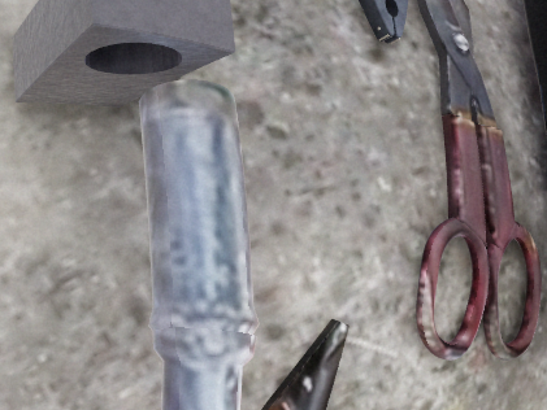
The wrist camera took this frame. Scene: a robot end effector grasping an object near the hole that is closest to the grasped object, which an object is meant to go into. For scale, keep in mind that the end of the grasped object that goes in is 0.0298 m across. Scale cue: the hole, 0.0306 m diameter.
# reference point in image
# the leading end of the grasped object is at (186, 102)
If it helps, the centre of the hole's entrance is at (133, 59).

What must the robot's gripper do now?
Swing the object's tail end 3 degrees to the left and 13 degrees away from the viewer, pivoting on its leading end. Shift the object 15.6 mm to the left and 1.1 mm away from the viewer. Then push it straight in.
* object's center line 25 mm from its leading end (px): (194, 172)
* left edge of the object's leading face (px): (137, 104)
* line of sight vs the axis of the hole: 69 degrees
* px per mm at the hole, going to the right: 3.2
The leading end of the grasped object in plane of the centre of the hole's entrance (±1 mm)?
no
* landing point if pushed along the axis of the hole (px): (183, 57)
